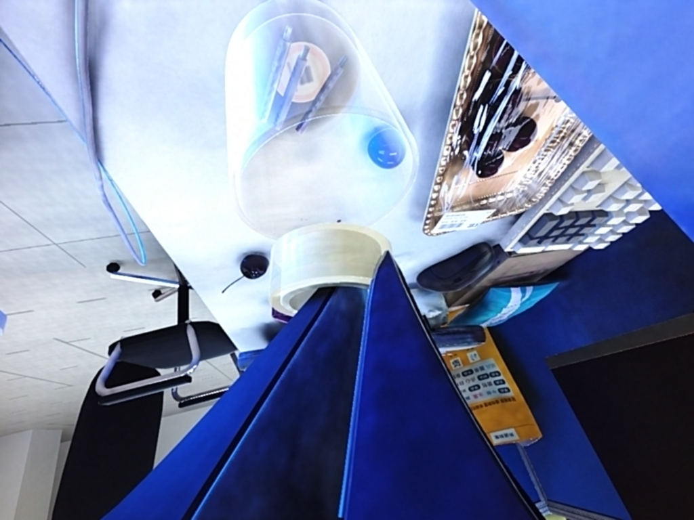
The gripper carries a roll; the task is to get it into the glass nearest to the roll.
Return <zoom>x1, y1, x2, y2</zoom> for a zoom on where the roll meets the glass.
<zoom>90, 0, 490, 400</zoom>
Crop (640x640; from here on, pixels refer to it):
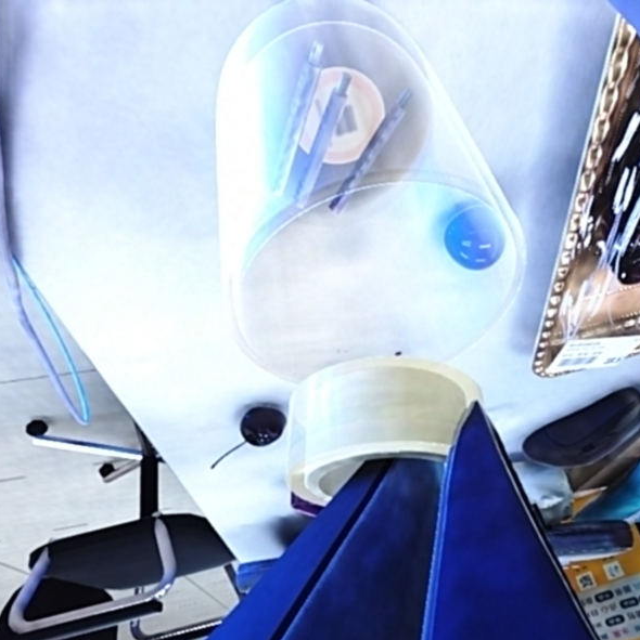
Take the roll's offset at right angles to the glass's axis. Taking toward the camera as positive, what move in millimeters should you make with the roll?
-9.0 mm
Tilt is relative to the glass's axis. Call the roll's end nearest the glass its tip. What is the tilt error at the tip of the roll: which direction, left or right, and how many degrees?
Right, 11°
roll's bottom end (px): (387, 407)
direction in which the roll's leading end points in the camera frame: [-0.06, -0.90, 0.44]
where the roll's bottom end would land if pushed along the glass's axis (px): (357, 291)
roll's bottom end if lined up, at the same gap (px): (415, 419)
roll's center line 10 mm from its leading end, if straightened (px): (398, 448)
